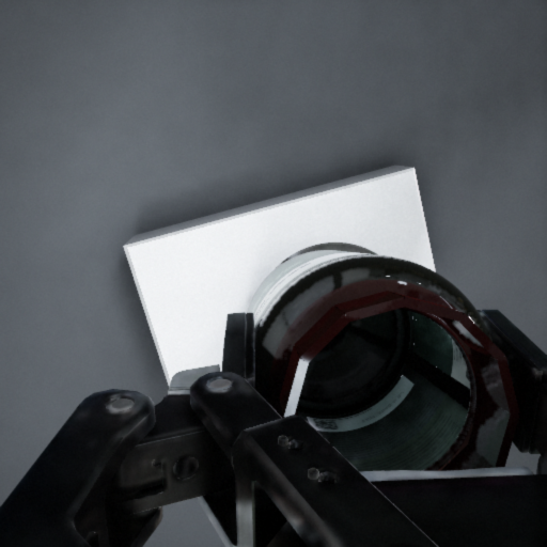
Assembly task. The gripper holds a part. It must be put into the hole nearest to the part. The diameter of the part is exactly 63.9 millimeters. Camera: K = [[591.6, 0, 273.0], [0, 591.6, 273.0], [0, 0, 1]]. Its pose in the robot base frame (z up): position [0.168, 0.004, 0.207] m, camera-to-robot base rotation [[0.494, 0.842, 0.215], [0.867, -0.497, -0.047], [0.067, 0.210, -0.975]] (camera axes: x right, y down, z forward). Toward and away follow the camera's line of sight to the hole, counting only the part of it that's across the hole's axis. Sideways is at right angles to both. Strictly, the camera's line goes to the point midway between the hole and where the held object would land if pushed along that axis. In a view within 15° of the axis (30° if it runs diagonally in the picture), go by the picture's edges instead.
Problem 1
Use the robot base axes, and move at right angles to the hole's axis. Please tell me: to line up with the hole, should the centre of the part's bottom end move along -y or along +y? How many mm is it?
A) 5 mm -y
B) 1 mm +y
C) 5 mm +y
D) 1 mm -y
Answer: C
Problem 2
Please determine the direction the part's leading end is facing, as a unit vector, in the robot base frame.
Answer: [0.14, -0.07, -0.99]
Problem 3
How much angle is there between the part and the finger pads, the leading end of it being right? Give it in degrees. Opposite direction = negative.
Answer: -1
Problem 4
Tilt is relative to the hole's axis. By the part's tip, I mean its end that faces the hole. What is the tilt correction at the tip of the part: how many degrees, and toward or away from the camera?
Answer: 8° toward the camera
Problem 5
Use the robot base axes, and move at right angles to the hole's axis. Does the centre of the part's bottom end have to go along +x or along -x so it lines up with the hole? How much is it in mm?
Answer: 1 mm +x
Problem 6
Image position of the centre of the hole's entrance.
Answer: [333, 321]
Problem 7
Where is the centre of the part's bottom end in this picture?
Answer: [325, 330]
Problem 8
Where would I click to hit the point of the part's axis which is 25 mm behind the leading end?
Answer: [335, 341]
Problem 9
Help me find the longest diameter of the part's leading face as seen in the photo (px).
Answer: 154
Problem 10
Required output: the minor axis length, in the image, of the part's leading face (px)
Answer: 151
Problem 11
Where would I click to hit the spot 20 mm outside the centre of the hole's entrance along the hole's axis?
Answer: [342, 336]
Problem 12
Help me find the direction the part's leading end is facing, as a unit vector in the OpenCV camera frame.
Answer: [-0.05, -0.06, 1.00]
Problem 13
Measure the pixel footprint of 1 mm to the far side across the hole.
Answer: 2.3
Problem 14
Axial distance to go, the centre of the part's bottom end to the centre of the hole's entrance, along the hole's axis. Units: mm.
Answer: 7 mm
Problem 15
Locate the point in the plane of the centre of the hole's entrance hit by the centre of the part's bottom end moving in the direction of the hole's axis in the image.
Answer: [322, 325]
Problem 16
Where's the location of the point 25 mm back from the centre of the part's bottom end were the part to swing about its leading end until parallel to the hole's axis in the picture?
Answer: [336, 352]
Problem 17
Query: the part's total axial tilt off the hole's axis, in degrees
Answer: 9
